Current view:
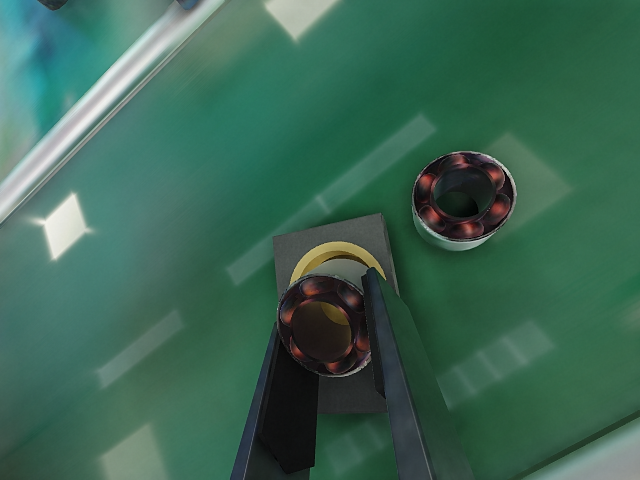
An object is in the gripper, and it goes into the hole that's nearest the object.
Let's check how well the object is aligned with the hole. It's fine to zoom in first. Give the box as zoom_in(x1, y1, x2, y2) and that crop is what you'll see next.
zoom_in(240, 230, 450, 440)
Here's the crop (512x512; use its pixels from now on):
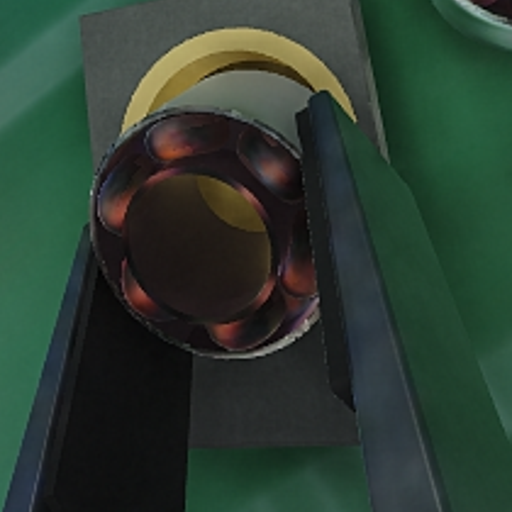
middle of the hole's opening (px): (233, 151)
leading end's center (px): (252, 173)
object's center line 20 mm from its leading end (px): (226, 208)
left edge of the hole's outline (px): (139, 151)
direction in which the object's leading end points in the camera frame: [0.32, -0.13, 0.94]
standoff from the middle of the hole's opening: 7.1 mm
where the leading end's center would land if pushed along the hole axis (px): (260, 172)
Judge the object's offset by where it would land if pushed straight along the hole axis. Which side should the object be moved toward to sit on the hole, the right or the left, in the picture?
left
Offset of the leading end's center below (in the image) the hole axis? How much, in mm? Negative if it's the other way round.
4.7
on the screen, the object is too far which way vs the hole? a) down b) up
a
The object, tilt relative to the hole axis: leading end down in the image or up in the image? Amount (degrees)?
17.8° up
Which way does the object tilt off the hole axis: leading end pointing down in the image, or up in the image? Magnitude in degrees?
17.8° up
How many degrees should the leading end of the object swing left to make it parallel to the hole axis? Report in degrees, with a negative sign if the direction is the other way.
0.7
